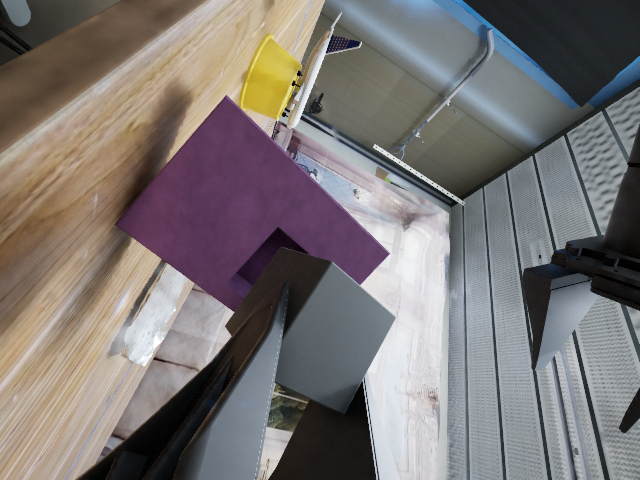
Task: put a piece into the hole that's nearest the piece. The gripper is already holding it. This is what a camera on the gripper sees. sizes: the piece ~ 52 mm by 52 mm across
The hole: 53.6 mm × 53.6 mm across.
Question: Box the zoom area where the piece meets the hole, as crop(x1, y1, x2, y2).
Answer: crop(190, 140, 440, 390)
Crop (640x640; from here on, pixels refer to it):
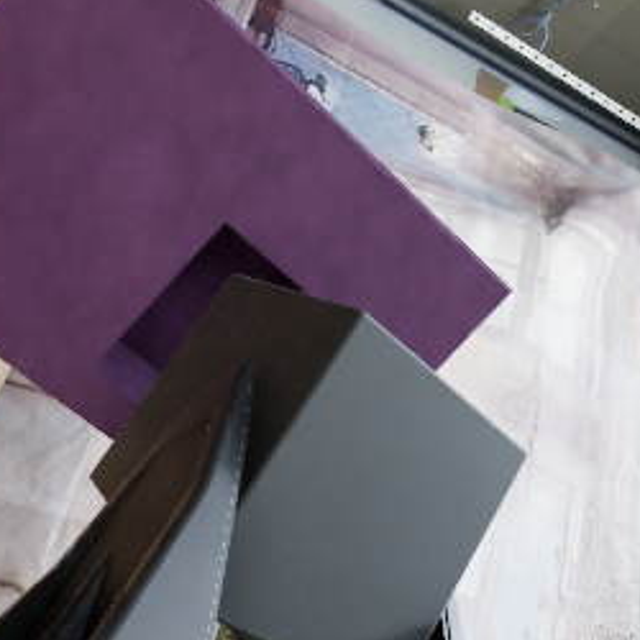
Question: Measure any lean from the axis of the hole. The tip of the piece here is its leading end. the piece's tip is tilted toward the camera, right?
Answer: no
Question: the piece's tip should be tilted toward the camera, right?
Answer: yes
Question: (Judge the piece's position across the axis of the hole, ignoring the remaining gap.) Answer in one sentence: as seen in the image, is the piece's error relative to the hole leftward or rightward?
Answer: Its error is rightward.
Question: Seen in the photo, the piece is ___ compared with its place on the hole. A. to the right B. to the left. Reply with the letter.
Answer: A
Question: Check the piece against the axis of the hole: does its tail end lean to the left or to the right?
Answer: Right
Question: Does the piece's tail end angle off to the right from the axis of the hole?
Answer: Yes
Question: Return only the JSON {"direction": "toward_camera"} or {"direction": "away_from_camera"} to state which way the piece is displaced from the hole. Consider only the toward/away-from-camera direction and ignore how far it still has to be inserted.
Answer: {"direction": "away_from_camera"}
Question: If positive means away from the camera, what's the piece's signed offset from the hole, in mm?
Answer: +4.6 mm
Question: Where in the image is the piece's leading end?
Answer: (248, 426)
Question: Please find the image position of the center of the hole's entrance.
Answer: (233, 358)
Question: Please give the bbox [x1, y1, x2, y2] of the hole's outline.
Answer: [90, 222, 369, 483]
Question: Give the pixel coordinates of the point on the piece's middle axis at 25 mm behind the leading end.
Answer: (301, 463)
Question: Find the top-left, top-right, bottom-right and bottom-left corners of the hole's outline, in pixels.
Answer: (225, 222), (369, 347), (241, 483), (90, 369)
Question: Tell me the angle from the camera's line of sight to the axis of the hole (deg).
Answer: 20
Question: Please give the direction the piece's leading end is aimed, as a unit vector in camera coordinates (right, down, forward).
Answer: [-0.53, -0.10, 0.84]
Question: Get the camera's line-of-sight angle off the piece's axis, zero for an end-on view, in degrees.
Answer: 32
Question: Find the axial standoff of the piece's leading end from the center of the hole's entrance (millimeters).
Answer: 33.4
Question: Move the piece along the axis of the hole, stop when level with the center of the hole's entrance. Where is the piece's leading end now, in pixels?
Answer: (244, 373)
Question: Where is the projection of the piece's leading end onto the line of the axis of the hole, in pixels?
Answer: (235, 409)
